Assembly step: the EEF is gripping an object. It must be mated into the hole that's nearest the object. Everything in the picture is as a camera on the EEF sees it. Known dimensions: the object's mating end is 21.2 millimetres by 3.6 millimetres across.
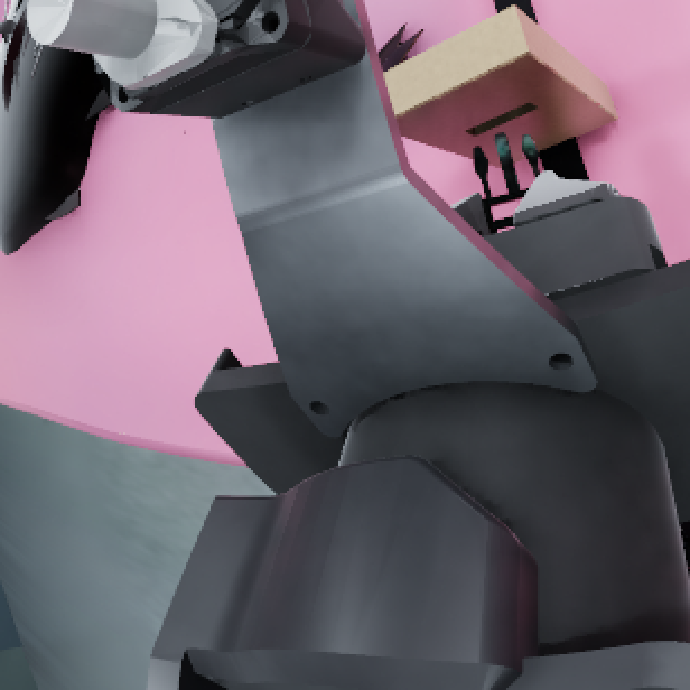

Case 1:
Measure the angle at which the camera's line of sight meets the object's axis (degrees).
71
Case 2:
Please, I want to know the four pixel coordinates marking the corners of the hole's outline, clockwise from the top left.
x=463, y=131, x=529, y=102, x=539, y=107, x=475, y=136
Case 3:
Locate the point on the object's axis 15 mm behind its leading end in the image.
x=510, y=177
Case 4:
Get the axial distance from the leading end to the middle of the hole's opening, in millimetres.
5.0
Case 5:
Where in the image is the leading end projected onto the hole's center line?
x=505, y=133
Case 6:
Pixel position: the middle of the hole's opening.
x=501, y=119
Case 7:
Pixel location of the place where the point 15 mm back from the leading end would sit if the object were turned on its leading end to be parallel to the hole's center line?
x=511, y=177
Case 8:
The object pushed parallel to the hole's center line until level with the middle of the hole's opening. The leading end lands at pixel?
x=495, y=120
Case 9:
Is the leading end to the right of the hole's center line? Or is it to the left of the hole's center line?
left
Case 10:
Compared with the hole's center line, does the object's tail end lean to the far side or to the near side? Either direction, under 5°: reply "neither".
neither
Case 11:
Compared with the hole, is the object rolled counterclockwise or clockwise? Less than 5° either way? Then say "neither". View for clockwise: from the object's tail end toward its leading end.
clockwise
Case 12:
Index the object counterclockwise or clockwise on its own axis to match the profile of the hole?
counterclockwise
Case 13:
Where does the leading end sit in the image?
x=499, y=134
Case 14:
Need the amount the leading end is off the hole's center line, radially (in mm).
2.0
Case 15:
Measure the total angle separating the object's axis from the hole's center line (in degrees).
1
